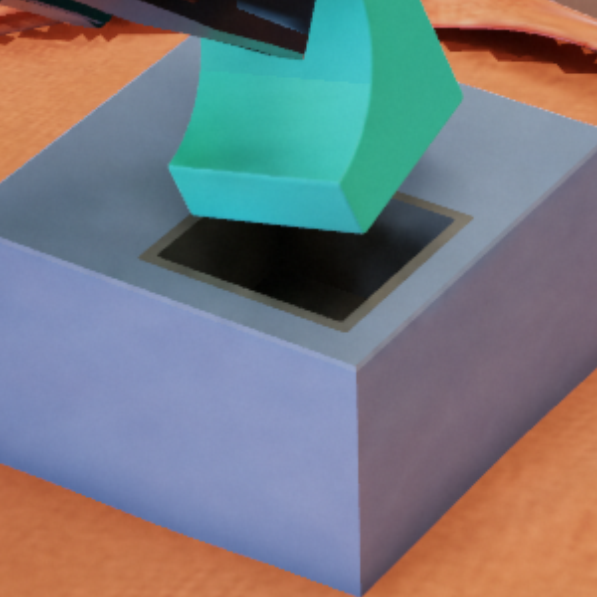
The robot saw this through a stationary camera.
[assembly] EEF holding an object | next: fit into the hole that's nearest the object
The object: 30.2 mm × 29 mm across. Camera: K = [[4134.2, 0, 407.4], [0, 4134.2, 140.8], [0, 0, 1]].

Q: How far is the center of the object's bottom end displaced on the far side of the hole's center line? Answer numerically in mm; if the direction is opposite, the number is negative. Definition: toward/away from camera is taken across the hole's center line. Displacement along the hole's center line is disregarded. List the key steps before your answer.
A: Bottom at [329, 158], hole at [306, 237]
Gap along the axis ≈ 10.0 mm
Pushed straight in, it lands at [330, 218]
Its miss has a component of 18.8 px away from the camera
Scale that way ≈ 3.95 px/mm
Offset = 18.8 / 3.95 = 4.8 mm
Final answer: 4.8
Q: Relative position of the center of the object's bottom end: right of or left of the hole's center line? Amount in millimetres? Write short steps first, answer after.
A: Bottom at [329, 158], hole at [306, 237]
Gap along the axis ≈ 10.0 mm
Pushed straight in, it lands at [330, 218]
Its miss has a component of 24.4 px right
Scale that way ≈ 7.13 px/mm
Offset = 24.4 / 7.13 = 3.4 mm
Final answer: Right, 3.4 mm
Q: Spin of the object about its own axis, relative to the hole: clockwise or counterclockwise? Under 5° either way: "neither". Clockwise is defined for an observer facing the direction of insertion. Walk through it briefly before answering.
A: Across its bottom, its midline runs from [276, 228] to [380, 90]
Matched to the hole, that would run from [276, 228] to [380, 90]
So it's rolled about 0°
Final answer: neither
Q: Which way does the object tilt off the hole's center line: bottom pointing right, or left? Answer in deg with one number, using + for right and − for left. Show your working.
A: Bottom at [329, 158]
10 mm back along its center line: [303, 104]
If it were straight, that would be at [327, 97]
The difference has a component of 24.8 px left
At about 7.24 px/mm, that's 24.8 / 7.24 = 3.4 mm
Its tail end leans asin(3.4 / 10) = 20° that way, so its bottom points right
Final answer: 20
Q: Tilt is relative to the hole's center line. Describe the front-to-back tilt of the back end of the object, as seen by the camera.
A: Leaning toward the camera
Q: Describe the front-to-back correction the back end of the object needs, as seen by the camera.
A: Leaning away from the camera
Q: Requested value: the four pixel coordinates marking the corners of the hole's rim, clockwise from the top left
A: [155, 255], [274, 157], [456, 219], [341, 322]
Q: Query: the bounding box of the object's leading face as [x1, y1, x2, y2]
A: [192, 83, 466, 237]
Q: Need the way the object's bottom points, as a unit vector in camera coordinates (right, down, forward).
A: [0.35, 0.75, 0.56]
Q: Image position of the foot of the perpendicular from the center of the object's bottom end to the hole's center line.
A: [305, 177]
